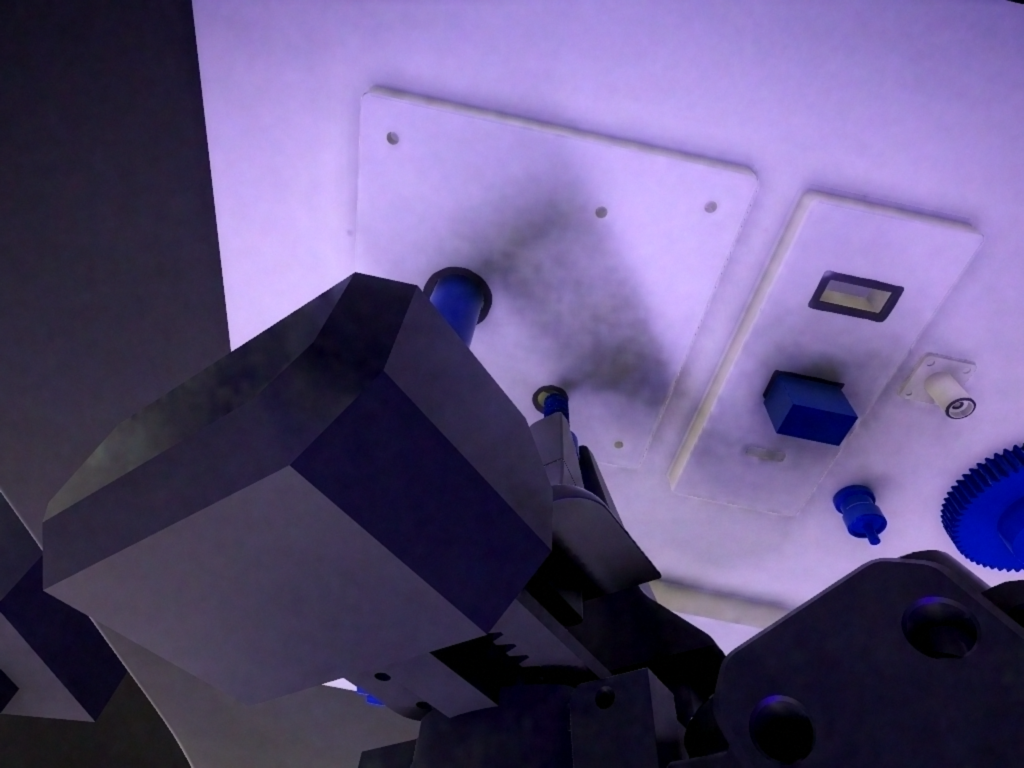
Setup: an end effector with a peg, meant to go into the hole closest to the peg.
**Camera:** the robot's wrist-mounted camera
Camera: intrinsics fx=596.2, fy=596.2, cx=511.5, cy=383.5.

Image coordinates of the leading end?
(556, 401)
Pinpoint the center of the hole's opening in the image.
(550, 400)
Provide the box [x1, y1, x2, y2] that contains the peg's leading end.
[543, 392, 568, 411]
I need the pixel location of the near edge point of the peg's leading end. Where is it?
(556, 392)
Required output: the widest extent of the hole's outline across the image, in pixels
25 px
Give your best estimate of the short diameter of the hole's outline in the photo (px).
20 px
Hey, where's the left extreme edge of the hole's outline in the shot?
(537, 399)
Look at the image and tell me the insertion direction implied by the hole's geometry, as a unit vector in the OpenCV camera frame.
[0.09, -0.57, 0.81]
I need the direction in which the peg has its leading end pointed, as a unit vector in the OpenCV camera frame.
[0.04, -0.59, 0.80]
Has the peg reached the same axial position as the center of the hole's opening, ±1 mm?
no
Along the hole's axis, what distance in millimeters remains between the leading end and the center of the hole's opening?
5.4 mm
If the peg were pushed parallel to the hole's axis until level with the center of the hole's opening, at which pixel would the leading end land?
(556, 392)
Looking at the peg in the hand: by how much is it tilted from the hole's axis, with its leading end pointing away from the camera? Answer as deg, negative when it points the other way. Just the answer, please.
-1
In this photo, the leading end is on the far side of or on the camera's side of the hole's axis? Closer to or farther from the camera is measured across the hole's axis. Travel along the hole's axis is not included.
camera's side
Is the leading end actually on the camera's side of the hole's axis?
yes
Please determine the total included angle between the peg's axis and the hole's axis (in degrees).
3°
